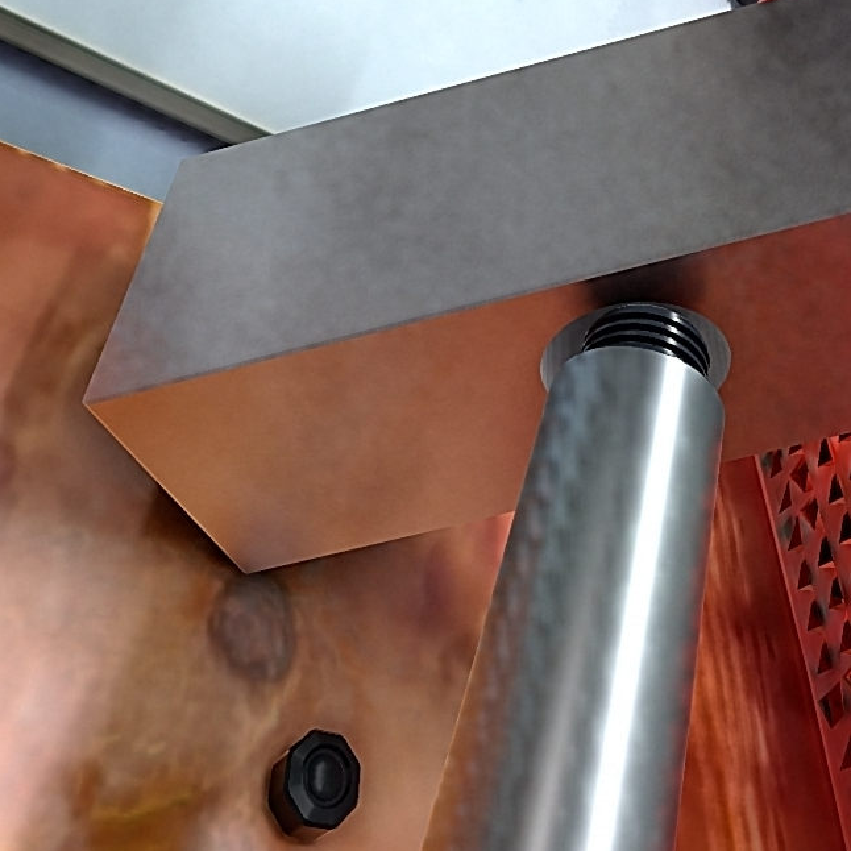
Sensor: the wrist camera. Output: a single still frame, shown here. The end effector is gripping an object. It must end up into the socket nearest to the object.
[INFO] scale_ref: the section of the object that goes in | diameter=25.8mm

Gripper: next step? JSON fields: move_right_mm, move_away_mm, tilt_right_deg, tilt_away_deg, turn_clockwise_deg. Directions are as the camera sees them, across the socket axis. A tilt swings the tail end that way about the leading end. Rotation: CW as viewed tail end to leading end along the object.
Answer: {"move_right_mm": -2.3, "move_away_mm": 11.4, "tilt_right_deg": 13, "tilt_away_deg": 1, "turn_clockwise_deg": 0}
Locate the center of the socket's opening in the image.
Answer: (636, 366)
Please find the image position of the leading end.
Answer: (649, 342)
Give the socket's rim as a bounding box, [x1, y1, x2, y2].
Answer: [540, 302, 730, 424]
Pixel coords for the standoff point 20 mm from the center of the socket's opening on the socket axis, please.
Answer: (644, 477)
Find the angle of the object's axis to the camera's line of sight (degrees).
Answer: 51°
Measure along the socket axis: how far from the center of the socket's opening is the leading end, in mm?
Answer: 5 mm
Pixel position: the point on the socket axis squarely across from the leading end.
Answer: (638, 390)
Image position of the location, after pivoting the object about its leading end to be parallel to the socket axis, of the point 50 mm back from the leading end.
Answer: (680, 689)
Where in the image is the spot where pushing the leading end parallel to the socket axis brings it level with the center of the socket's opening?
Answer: (646, 318)
